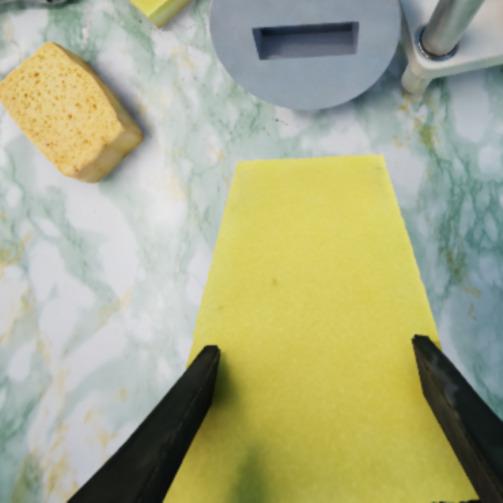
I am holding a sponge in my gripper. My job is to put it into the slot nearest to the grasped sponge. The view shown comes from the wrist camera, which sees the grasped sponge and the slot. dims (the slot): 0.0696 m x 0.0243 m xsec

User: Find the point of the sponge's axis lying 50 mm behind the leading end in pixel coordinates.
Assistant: (314, 264)
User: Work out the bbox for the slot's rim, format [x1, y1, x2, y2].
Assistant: [251, 21, 359, 60]
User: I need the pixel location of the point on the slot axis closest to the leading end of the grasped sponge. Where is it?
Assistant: (313, 173)
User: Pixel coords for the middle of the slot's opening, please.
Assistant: (306, 41)
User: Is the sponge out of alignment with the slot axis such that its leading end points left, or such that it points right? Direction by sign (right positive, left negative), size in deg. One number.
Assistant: 0
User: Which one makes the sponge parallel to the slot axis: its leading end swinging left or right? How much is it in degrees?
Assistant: 0°
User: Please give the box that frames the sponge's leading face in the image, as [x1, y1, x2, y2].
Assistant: [237, 153, 383, 192]
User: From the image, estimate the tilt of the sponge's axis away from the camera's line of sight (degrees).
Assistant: 42°
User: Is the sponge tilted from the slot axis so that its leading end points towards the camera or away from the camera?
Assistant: away
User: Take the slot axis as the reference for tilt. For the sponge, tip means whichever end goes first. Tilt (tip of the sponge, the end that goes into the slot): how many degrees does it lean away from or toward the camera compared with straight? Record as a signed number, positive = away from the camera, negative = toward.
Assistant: 13°
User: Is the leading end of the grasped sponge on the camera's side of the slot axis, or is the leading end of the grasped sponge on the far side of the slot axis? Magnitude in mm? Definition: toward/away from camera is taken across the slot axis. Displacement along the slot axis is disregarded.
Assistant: 0 mm
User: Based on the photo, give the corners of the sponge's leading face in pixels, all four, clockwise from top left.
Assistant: (237, 159), (383, 153), (378, 186), (246, 192)
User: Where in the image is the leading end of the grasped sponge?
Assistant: (311, 173)
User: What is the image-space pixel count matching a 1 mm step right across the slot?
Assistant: 1.5
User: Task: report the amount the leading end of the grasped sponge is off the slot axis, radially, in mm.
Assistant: 1 mm
